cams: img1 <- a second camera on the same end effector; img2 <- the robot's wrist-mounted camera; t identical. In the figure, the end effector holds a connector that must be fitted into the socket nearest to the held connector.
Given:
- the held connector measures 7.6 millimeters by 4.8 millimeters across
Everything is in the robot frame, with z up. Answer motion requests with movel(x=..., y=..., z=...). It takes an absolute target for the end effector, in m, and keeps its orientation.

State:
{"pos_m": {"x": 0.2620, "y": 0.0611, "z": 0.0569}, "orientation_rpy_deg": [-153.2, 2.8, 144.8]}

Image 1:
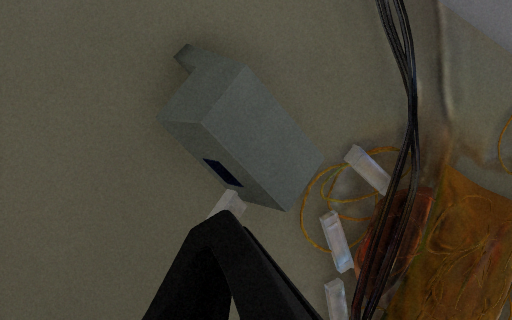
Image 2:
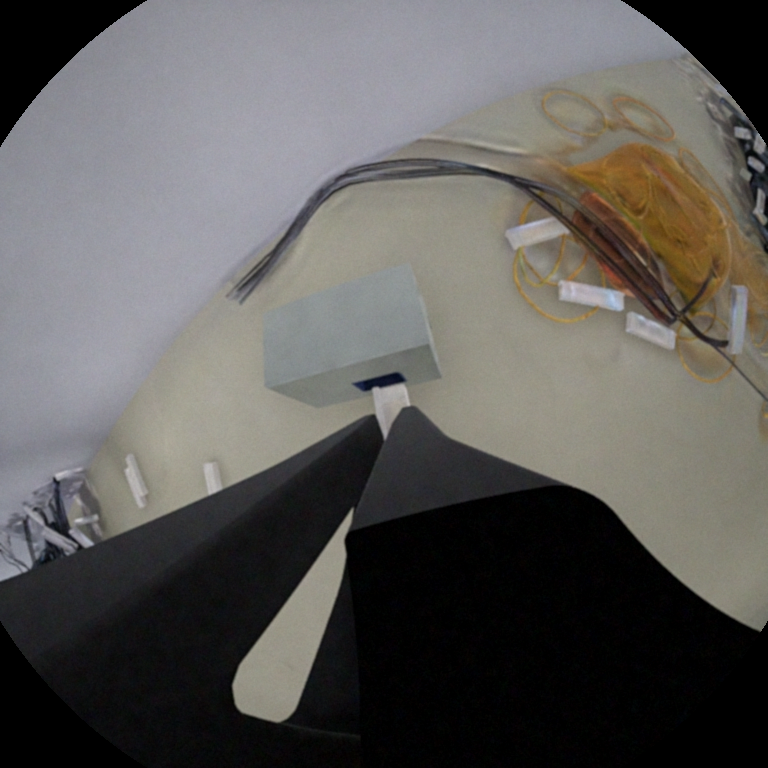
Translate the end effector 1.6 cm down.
movel(x=0.2620, y=0.0611, z=0.0409)
